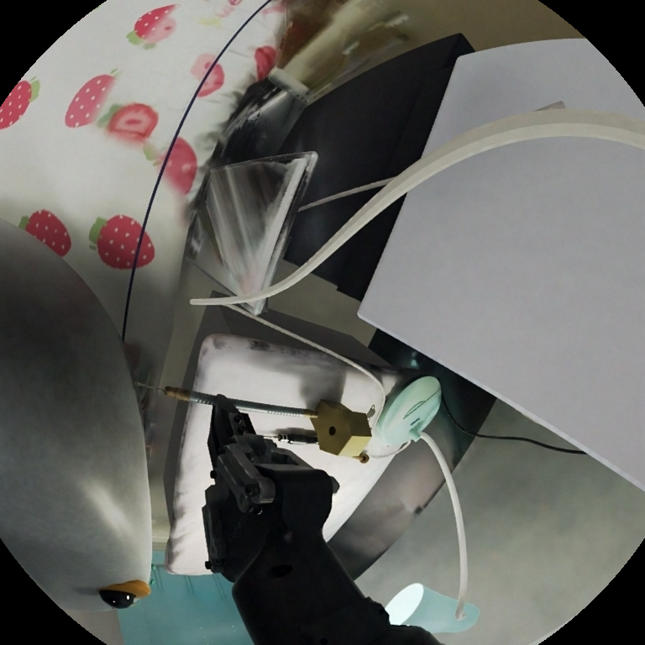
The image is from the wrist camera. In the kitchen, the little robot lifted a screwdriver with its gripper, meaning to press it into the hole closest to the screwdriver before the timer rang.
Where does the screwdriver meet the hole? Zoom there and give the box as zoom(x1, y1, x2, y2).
zoom(270, 360, 370, 460)
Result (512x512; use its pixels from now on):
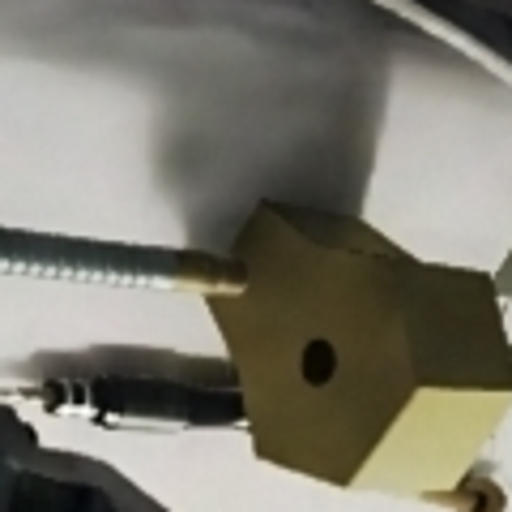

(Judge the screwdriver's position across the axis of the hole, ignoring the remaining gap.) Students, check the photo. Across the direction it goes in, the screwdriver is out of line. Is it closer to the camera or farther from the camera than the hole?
Farther

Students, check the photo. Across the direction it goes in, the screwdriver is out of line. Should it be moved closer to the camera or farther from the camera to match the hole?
Closer

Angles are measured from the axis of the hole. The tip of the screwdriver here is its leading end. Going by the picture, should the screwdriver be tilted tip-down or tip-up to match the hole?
tip-down

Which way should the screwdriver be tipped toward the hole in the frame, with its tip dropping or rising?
dropping

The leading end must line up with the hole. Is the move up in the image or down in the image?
down

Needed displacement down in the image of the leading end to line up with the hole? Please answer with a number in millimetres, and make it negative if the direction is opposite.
14.7

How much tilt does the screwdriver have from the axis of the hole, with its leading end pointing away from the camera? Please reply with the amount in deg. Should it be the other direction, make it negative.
-1.1

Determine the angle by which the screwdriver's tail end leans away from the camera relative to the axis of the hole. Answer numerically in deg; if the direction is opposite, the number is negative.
1.1
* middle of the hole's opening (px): (318, 362)
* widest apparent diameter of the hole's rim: 48 px
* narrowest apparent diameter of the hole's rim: 34 px
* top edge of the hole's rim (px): (321, 338)
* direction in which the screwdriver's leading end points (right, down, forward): [0.75, 0.28, 0.60]
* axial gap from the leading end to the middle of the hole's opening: 19.0 mm
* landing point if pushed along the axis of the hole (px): (312, 286)
